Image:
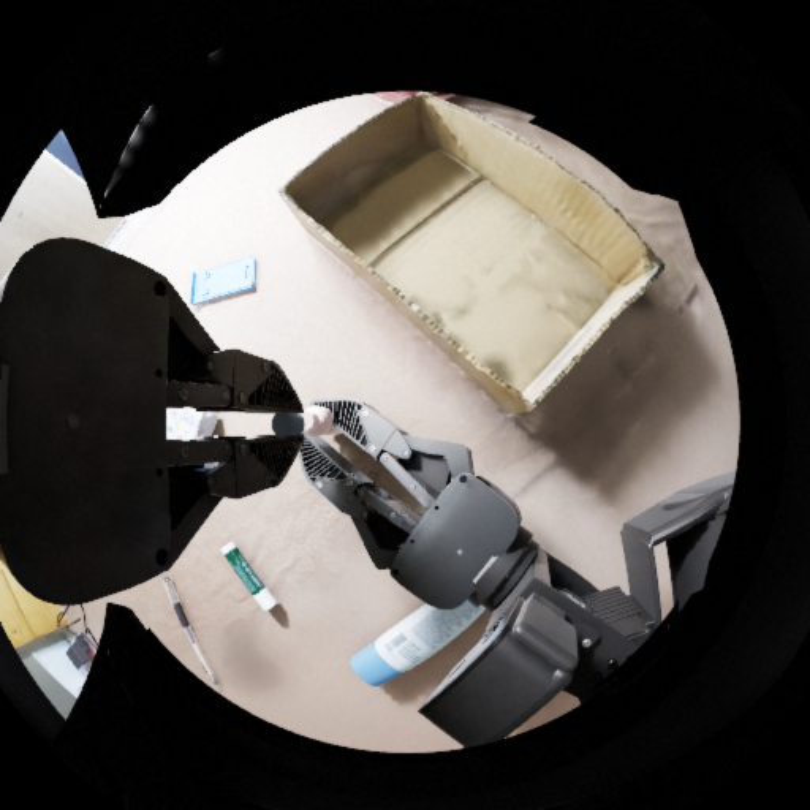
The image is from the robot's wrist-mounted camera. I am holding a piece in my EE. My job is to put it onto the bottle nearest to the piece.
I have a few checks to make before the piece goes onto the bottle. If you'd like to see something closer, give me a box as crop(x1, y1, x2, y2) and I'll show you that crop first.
crop(220, 340, 380, 500)
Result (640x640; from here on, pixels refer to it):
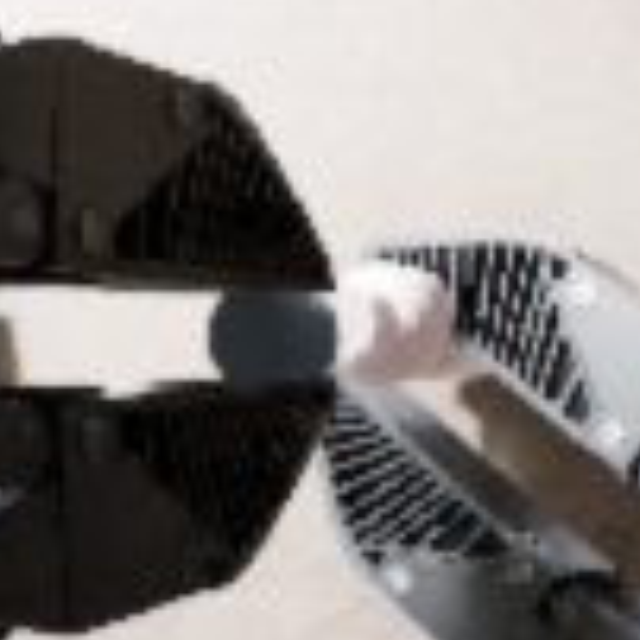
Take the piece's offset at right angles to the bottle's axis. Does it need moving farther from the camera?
No.
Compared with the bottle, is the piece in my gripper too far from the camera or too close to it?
It's too far from the camera.
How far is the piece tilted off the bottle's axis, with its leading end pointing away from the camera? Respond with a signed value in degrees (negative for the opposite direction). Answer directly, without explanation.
-14.3
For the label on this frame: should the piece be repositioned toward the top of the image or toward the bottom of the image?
Top
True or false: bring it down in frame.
False
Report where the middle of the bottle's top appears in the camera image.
[342, 322]
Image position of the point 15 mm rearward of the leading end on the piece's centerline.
[241, 336]
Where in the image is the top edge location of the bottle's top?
[342, 286]
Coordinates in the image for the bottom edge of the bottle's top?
[342, 359]
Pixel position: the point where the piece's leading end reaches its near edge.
[342, 337]
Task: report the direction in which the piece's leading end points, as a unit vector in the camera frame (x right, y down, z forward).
[0.33, 0.05, 0.94]
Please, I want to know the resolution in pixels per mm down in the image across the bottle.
6.3
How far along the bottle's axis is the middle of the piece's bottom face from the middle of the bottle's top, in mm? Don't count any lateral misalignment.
Hard to tell from this far: roughly 3 to 26 mm. A closer look would settle it.
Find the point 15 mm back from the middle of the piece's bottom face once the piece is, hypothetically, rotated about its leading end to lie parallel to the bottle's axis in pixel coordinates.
[262, 337]
